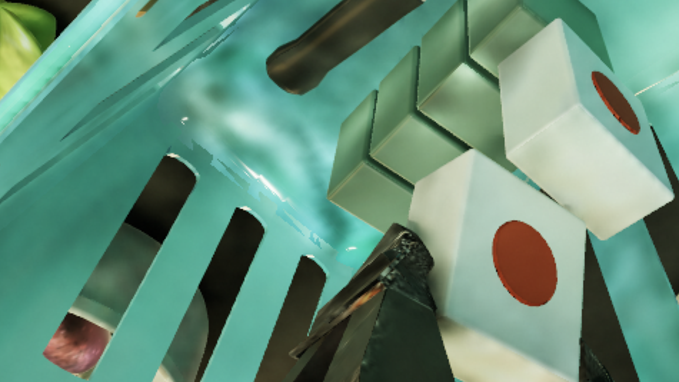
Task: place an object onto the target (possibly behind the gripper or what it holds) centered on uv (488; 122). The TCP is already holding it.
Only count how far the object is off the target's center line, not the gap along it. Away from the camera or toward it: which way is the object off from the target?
toward
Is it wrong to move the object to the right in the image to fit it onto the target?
Yes
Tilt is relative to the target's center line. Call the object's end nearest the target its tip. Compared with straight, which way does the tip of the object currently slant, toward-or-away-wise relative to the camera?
Toward the camera
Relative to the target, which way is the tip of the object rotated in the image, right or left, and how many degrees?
Right, 10 degrees
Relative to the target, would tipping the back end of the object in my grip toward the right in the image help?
Yes
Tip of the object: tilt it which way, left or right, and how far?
10° to the left
